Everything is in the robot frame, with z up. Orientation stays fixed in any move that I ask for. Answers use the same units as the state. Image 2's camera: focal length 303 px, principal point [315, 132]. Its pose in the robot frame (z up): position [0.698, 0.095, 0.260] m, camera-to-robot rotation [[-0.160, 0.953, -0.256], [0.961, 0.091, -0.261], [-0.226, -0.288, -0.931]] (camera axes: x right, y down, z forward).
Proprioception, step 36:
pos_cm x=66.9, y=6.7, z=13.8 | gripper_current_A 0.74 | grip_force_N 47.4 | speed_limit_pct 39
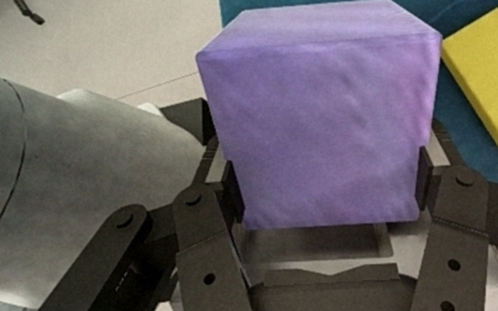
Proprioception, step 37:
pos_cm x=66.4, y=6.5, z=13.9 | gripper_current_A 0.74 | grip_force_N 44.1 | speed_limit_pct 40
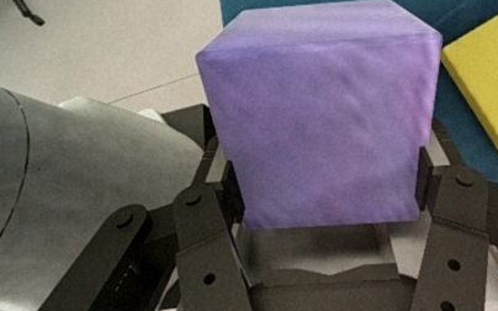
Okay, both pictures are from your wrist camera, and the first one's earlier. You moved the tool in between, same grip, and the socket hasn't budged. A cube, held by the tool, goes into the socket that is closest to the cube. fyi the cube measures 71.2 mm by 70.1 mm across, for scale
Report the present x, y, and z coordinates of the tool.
x=66.4, y=6.5, z=13.9

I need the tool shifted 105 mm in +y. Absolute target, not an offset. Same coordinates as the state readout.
x=66.4, y=17.0, z=13.9

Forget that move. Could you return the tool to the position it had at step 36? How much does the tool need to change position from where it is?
x=0.5, y=0.2, z=-0.1
